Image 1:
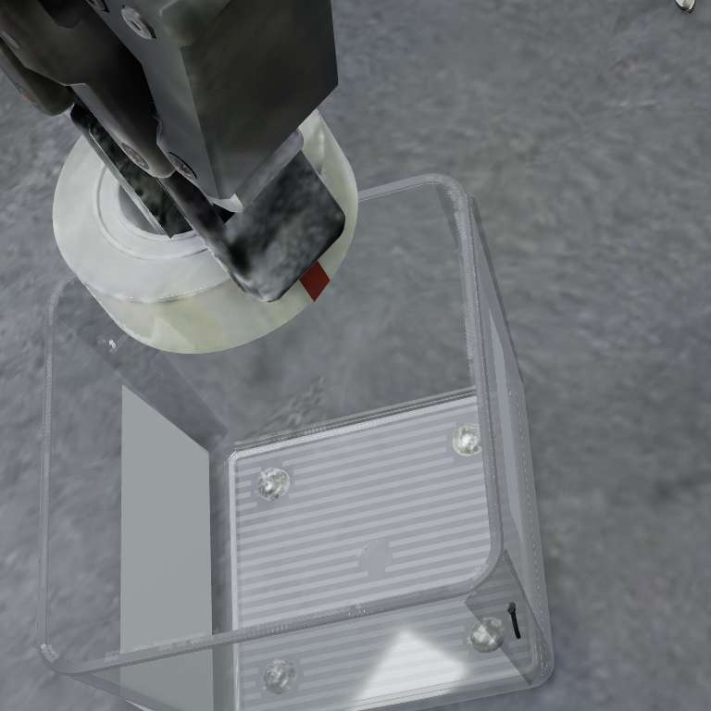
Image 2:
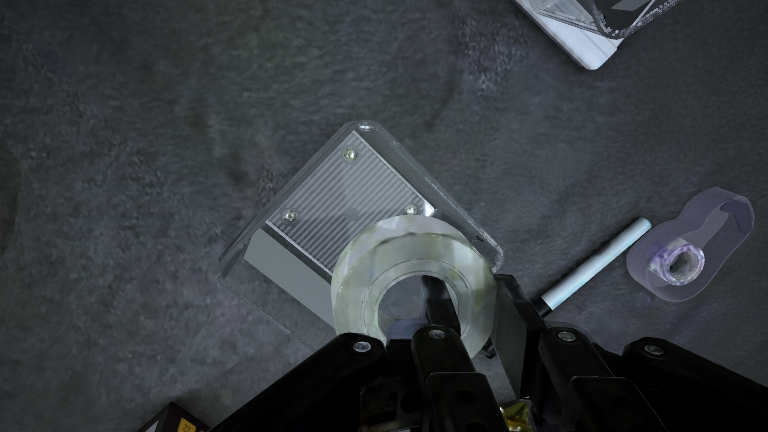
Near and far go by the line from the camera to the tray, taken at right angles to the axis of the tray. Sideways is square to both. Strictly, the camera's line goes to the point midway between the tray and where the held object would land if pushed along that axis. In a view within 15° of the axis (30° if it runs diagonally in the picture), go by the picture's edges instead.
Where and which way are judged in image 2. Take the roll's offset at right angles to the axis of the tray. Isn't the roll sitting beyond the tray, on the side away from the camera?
No
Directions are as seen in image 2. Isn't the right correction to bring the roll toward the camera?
No
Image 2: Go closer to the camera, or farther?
Farther.
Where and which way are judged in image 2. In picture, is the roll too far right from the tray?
Yes
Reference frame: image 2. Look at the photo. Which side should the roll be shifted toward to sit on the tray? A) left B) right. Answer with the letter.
A
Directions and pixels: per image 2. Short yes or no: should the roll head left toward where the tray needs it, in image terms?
Yes
